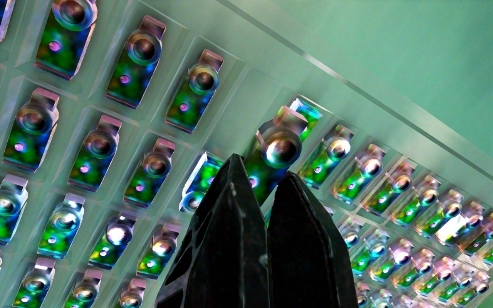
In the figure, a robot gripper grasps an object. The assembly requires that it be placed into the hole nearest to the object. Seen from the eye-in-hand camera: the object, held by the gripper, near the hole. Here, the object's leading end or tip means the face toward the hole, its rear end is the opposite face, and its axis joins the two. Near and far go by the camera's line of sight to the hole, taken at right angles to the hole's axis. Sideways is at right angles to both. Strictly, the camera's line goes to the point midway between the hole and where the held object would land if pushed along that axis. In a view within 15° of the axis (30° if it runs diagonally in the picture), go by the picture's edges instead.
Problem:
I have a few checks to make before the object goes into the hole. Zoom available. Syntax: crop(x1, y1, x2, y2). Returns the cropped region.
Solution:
crop(150, 0, 400, 250)
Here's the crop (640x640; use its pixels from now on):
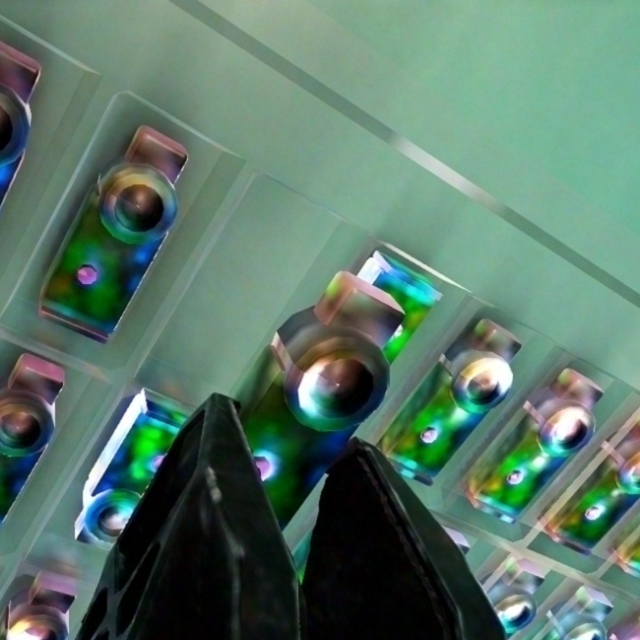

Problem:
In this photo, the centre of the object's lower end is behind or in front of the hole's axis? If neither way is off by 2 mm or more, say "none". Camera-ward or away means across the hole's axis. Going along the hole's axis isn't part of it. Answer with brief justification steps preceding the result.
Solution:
Leading end at [288, 394], hole at [249, 307]
Gap along the axis ≈ 40.2 mm
Pushed straight in, it lands at [229, 268]
Its miss has a component of 43.1 px toward the viewer
Scale that way ≈ 5.58 px/mm
Offset = 43.1 / 5.58 = 7.7 mm
Final answer: In front

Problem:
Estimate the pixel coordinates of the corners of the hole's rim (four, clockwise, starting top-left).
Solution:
[260, 167], [369, 231], [239, 425], [132, 379]

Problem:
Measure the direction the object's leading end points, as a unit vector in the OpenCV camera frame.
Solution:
[-0.20, -0.50, 0.84]

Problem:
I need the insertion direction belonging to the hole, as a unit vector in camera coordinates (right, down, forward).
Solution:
[-0.19, -0.50, 0.84]

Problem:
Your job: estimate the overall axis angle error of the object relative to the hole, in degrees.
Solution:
0°

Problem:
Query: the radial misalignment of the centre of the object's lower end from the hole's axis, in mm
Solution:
7.7 mm
